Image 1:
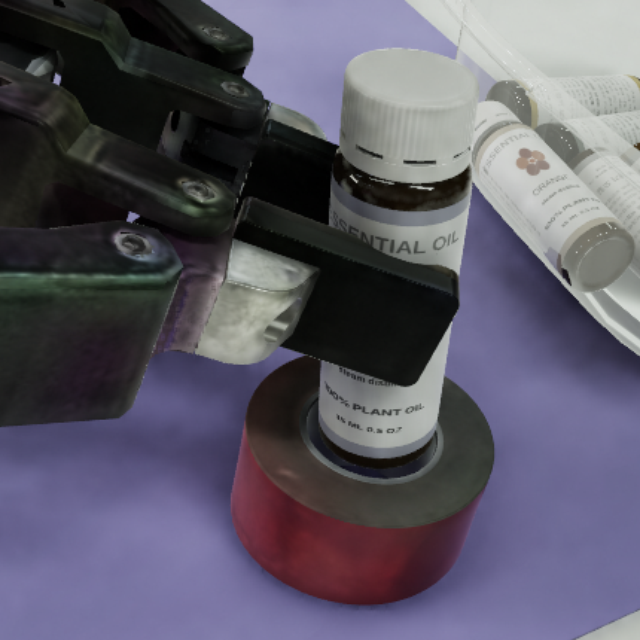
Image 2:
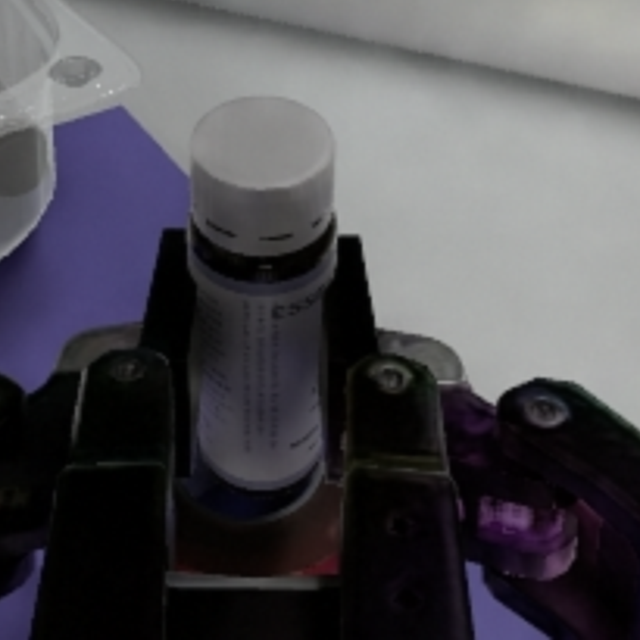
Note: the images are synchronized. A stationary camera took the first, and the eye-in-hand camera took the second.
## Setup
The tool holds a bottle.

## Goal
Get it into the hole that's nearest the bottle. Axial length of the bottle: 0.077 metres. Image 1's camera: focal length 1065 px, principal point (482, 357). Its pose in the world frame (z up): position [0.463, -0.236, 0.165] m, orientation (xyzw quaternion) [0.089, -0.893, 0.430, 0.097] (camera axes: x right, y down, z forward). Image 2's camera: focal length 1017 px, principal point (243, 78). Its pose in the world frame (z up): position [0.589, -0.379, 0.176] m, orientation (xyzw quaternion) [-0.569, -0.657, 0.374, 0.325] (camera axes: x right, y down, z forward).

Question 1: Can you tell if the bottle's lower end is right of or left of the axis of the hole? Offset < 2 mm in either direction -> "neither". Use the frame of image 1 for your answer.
neither
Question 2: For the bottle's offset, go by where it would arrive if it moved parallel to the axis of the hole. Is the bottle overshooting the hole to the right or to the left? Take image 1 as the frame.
right
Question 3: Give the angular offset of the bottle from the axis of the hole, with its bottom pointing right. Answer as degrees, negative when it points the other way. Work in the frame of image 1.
+7
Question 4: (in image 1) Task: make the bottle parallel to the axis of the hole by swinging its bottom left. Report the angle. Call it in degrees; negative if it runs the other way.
+7
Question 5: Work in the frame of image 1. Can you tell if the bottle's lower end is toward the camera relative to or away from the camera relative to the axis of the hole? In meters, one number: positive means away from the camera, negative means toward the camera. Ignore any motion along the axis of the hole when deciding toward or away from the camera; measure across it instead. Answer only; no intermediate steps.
-0.0022
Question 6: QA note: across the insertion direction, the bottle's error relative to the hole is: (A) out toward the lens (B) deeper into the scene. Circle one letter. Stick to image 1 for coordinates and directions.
A
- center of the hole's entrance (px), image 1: (371, 430)
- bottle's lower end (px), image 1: (376, 431)
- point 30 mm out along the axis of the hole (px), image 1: (401, 316)
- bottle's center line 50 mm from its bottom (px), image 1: (398, 219)
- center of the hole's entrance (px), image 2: (248, 455)
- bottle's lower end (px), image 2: (261, 444)
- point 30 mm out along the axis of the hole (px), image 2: (249, 340)
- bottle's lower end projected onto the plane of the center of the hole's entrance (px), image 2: (261, 452)
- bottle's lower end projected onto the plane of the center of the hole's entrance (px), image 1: (374, 438)
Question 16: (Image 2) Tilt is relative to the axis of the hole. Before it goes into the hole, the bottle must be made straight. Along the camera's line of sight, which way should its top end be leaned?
Away from the camera
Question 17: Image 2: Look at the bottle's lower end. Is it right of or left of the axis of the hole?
right
